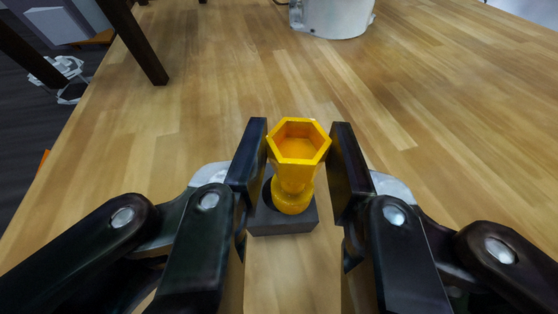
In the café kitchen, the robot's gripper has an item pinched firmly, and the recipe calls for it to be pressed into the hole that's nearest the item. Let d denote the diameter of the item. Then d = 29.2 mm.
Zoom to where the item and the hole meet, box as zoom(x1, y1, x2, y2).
zoom(230, 110, 350, 230)
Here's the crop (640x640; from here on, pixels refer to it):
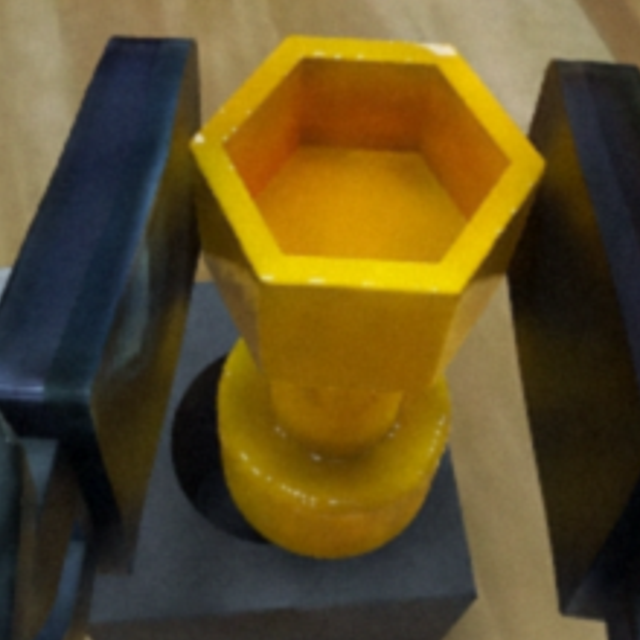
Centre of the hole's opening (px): (276, 437)
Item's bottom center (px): (326, 455)
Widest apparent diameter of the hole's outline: 212 px
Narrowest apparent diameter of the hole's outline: 202 px
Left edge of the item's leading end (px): (223, 445)
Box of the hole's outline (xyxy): [170, 342, 382, 544]
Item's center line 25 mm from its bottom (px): (336, 378)
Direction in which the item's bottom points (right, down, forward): [0.01, 0.55, 0.84]
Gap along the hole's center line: 0.3 mm
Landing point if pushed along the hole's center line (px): (326, 455)
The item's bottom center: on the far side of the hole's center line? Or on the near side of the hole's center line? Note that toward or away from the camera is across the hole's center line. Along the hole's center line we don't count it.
Near side
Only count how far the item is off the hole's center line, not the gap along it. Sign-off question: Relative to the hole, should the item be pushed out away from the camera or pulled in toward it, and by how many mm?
Out away from the camera, 2.1 mm
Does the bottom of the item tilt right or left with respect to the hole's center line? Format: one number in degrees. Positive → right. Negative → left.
0.3
